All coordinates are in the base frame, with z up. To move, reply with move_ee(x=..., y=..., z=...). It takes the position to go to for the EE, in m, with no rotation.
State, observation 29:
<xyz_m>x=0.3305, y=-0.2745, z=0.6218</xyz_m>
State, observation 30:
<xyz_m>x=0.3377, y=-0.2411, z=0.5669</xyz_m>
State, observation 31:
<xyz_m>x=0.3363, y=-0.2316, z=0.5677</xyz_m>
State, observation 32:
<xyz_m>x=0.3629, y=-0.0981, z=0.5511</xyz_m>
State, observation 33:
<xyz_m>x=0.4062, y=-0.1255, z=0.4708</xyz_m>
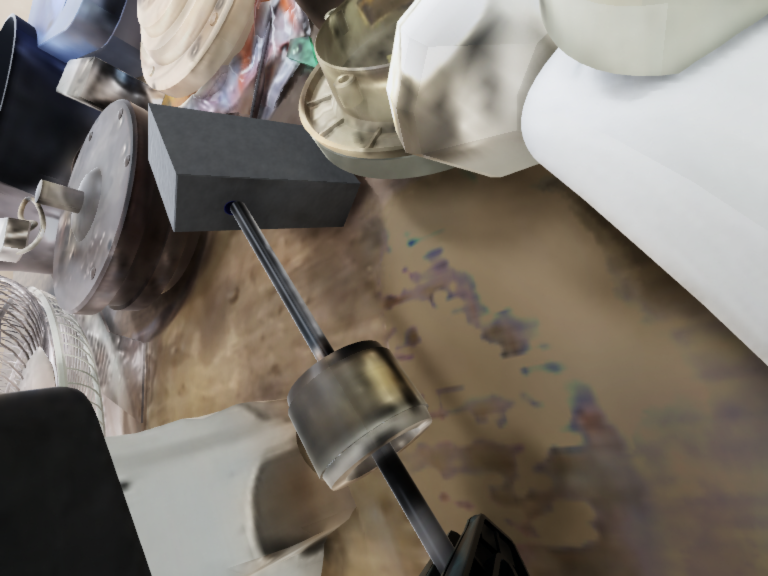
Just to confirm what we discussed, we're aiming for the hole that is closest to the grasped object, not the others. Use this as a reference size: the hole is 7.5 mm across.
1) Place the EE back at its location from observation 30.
move_ee(x=0.3377, y=-0.2411, z=0.5669)
